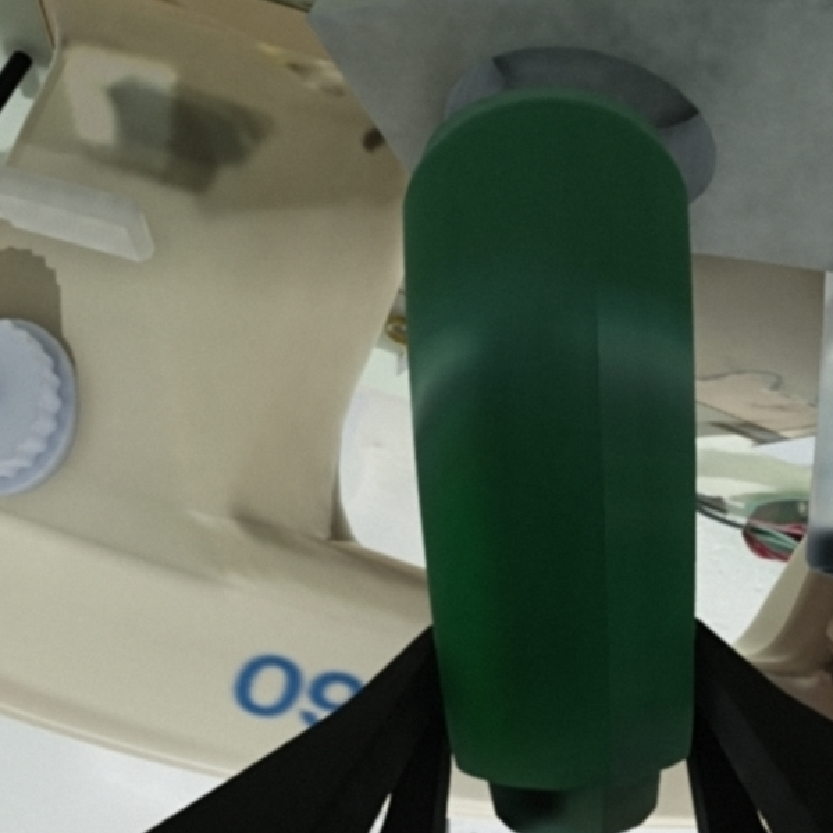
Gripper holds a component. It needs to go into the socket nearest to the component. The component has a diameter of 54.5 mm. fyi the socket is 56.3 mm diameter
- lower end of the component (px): (544, 168)
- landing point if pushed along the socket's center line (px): (551, 143)
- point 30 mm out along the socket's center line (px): (544, 269)
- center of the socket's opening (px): (577, 146)
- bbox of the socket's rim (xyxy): [444, 46, 716, 222]
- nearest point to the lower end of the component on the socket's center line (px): (570, 172)
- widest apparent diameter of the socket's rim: 277 px
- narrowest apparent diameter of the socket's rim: 168 px
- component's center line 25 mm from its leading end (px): (547, 275)
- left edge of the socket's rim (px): (444, 114)
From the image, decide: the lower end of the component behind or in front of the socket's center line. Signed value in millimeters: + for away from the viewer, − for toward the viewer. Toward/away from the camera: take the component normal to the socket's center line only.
1.2
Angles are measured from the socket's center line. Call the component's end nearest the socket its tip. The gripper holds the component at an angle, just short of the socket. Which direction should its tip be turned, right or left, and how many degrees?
Right, 15 degrees
